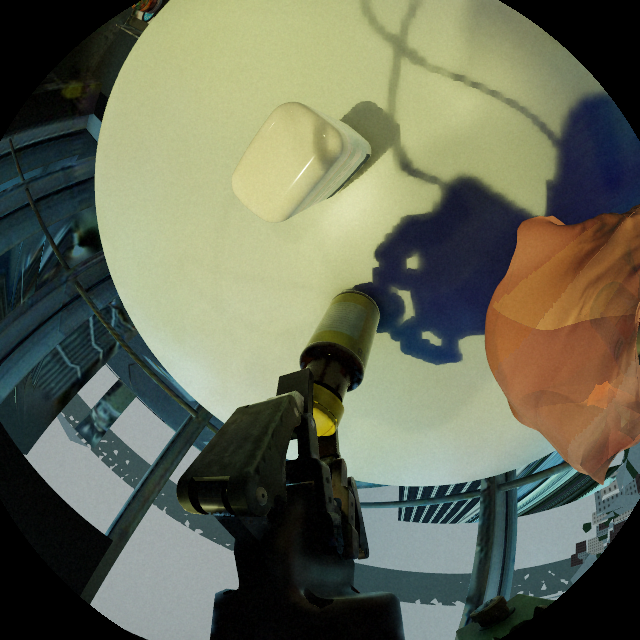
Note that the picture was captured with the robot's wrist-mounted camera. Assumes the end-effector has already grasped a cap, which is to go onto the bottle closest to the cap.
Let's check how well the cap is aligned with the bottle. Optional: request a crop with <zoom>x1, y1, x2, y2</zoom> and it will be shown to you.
<zoom>280, 350, 380, 450</zoom>
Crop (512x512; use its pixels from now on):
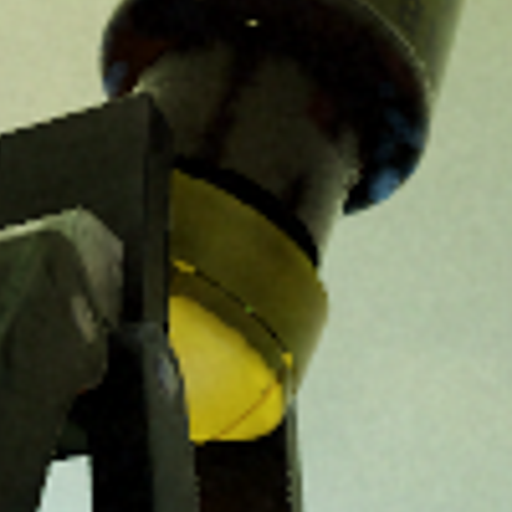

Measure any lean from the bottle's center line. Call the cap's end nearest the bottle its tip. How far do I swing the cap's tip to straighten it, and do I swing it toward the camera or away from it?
4°, away from the camera

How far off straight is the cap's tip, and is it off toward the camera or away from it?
4°, toward the camera

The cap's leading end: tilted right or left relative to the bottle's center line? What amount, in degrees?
Right, 5°

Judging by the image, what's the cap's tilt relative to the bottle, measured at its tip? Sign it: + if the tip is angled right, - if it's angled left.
5°
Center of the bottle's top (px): (201, 237)
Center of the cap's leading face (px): (188, 262)
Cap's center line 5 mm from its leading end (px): (172, 291)
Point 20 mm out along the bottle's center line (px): (146, 360)
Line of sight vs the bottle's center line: 56°
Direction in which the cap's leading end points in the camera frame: [0.42, -0.58, 0.70]
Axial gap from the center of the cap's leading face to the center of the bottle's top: 3 mm
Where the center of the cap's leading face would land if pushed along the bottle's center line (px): (196, 244)
